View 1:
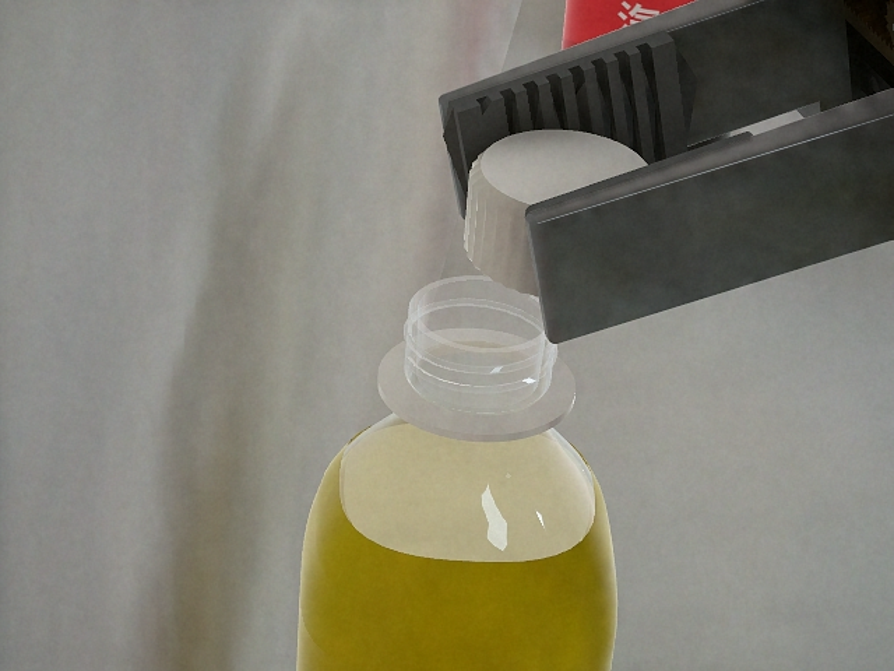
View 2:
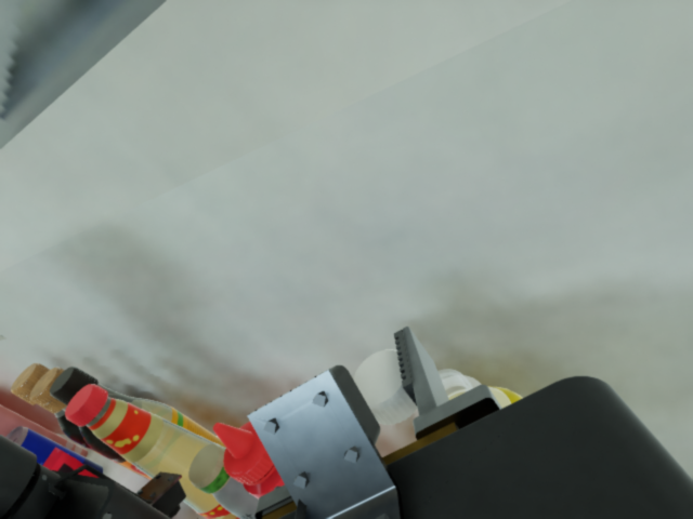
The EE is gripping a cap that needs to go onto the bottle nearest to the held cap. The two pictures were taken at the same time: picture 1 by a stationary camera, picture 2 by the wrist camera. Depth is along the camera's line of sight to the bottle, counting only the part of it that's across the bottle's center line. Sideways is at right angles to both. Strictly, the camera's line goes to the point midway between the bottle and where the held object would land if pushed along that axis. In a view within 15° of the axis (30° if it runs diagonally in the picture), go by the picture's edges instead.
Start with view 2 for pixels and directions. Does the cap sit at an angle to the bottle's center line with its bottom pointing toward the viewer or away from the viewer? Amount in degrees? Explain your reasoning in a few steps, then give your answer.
Bottom at (395, 394)
10 mm back along its center line: (384, 382)
If it were straight, that would be at (384, 382)
The difference has a component of 0.2 px away from the viewer
At about 1.7 px/mm, that's 0.2 / 1.7 = 0.1 mm
Its top leans asin(0.1 / 10) = 1° that way, so its bottom points toward the viewer
Final answer: Toward, 1°
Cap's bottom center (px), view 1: (557, 252)
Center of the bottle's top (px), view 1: (483, 313)
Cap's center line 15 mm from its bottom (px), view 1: (565, 171)
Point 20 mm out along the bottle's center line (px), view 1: (492, 209)
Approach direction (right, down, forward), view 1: [-0.07, 0.85, 0.52]
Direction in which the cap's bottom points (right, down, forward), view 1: [-0.06, 0.85, 0.52]
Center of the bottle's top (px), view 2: (443, 392)
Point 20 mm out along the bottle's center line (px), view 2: (424, 369)
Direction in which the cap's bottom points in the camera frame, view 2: [0.54, 0.66, 0.52]
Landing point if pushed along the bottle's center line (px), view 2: (415, 415)
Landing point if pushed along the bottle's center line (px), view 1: (546, 359)
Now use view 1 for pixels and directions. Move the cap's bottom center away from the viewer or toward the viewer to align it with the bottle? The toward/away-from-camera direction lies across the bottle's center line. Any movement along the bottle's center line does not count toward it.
Away
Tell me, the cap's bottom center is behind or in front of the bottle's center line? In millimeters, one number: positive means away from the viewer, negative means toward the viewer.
-12.9
